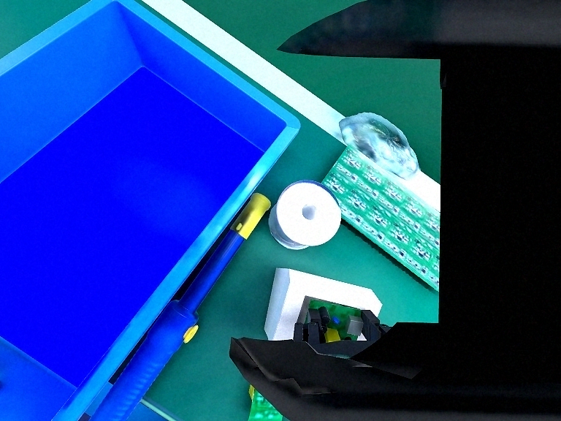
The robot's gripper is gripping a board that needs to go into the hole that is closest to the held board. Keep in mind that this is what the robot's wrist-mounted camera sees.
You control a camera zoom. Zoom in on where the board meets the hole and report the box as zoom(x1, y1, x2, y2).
zoom(240, 220, 400, 380)
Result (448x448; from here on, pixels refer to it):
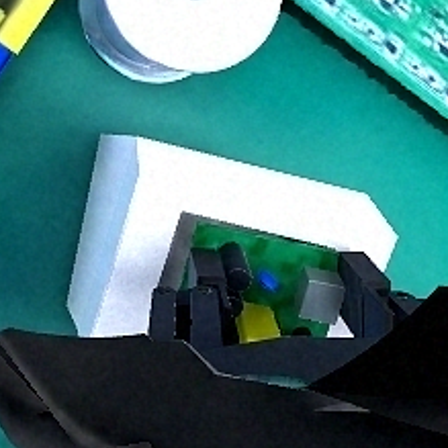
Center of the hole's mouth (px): (241, 282)
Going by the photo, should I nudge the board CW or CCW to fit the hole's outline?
Nudge it 3° CW.
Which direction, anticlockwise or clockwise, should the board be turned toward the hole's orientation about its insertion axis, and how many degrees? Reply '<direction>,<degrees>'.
clockwise,3
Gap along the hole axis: 3 mm
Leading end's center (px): (259, 289)
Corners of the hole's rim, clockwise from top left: (181, 210), (336, 248), (297, 350), (147, 315)
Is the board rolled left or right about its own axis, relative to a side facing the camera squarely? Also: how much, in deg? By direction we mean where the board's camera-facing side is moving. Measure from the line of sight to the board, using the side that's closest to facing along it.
Right, 31°
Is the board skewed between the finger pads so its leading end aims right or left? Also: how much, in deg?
0°
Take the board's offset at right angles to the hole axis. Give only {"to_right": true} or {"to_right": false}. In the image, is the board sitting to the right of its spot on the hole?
{"to_right": true}
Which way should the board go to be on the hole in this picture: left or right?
left
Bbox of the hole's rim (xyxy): [147, 210, 336, 350]
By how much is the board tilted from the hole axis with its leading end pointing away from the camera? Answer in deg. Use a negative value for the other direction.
1
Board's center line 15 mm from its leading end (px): (270, 324)
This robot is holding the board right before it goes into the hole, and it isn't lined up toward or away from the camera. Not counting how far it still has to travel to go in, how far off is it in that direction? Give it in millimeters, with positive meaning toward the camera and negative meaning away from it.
-2 mm
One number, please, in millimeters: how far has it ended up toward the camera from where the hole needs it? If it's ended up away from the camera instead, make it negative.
-2 mm
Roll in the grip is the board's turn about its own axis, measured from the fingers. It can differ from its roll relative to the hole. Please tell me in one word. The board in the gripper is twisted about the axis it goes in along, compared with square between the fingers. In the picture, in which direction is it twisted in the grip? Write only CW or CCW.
CW
